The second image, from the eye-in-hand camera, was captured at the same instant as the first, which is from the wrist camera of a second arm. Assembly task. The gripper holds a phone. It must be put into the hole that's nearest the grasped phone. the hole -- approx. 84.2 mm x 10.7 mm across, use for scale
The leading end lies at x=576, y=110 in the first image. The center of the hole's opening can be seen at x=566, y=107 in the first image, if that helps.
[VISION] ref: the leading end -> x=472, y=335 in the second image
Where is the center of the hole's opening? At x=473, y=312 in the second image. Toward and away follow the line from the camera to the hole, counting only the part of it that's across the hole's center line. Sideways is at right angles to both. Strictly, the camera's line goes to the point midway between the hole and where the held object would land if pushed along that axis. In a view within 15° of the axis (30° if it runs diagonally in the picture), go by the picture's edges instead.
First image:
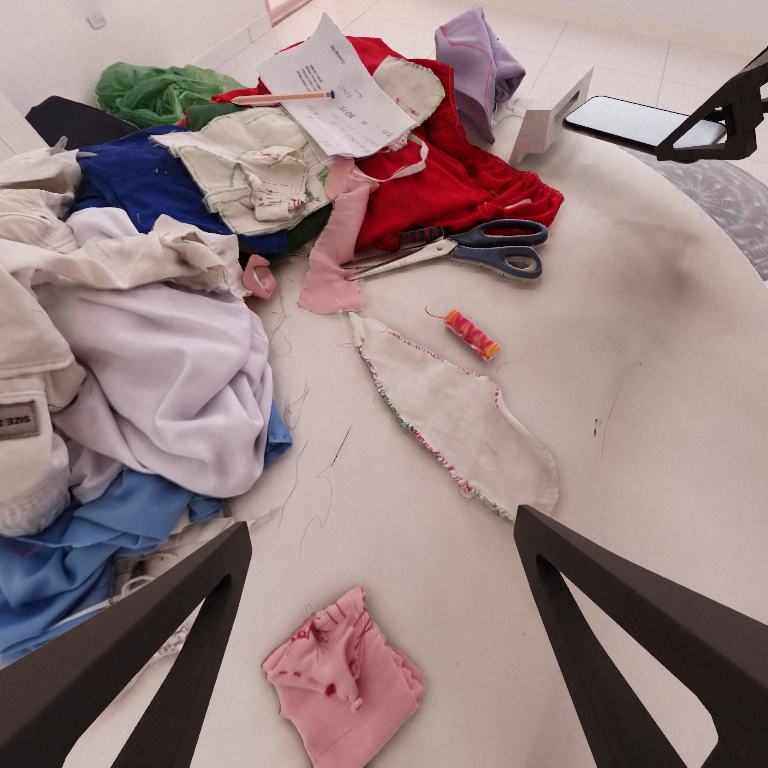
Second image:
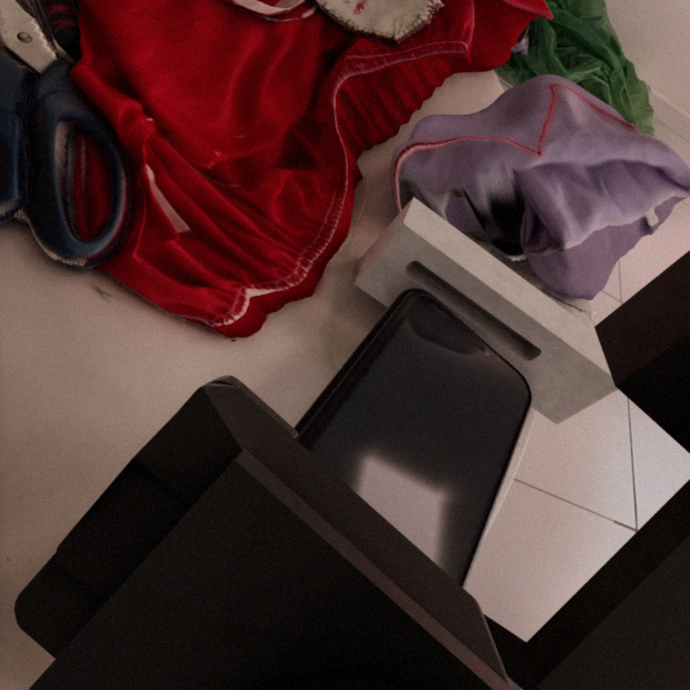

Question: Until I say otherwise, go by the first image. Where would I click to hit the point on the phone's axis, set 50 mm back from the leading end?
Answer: x=614, y=119
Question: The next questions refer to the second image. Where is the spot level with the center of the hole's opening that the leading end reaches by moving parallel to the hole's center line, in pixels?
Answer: x=474, y=321
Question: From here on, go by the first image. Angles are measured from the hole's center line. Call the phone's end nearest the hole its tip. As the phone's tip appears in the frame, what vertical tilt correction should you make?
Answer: Tip tilted down
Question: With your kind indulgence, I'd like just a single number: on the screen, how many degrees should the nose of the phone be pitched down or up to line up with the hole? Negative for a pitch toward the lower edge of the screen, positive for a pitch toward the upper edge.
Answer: -11°
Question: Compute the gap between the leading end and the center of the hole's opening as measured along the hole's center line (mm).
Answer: 11.5 mm
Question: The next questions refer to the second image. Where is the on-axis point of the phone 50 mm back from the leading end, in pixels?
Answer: x=436, y=401
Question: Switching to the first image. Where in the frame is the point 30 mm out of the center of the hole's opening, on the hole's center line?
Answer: x=591, y=107
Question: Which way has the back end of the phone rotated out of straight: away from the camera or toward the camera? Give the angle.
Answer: Toward the camera, 8°
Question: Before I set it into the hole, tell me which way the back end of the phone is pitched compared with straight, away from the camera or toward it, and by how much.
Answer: Toward the camera by 8°
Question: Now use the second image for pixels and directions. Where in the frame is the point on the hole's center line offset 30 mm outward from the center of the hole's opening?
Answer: x=468, y=350
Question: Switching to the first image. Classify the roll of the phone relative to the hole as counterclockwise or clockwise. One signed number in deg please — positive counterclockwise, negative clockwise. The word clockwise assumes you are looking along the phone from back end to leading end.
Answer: 0
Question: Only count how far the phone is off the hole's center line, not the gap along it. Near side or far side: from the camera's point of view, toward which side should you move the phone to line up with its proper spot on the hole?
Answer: Near side
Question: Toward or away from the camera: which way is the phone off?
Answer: Away from the camera
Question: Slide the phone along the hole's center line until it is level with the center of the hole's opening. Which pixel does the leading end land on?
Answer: x=566, y=110
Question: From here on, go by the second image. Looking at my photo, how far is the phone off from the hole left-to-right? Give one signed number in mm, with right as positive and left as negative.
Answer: +1.1 mm
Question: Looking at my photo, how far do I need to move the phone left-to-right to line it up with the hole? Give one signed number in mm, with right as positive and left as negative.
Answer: -1.1 mm
